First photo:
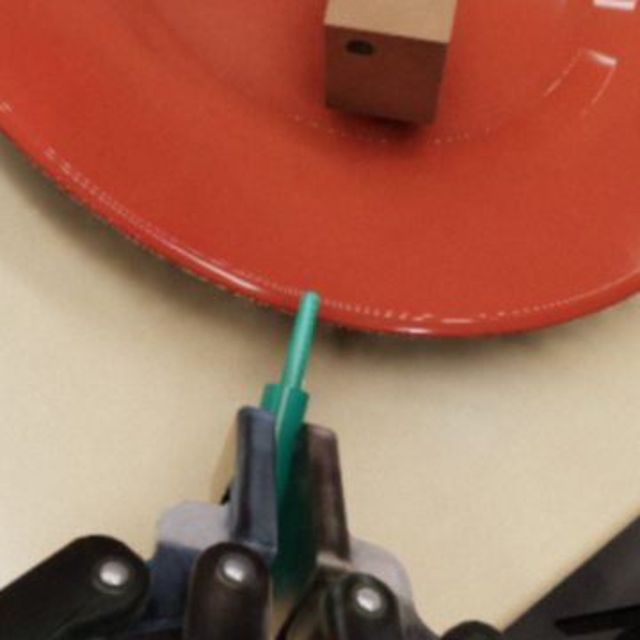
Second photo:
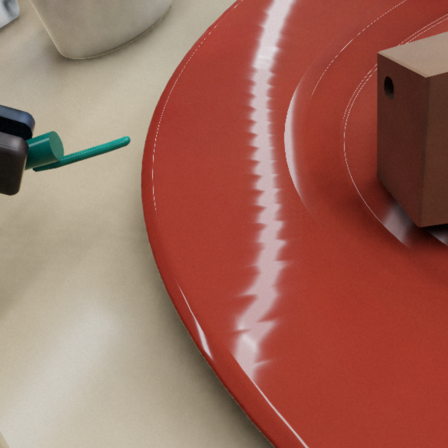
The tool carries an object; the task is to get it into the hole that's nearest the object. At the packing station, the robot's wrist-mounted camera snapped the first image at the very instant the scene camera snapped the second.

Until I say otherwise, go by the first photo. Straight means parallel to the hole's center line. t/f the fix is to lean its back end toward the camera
true
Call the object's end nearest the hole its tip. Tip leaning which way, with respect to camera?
Toward the camera.
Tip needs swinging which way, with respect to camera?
Away from the camera.
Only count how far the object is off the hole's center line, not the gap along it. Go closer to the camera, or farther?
Farther.
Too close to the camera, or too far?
Too close.
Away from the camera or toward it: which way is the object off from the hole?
toward
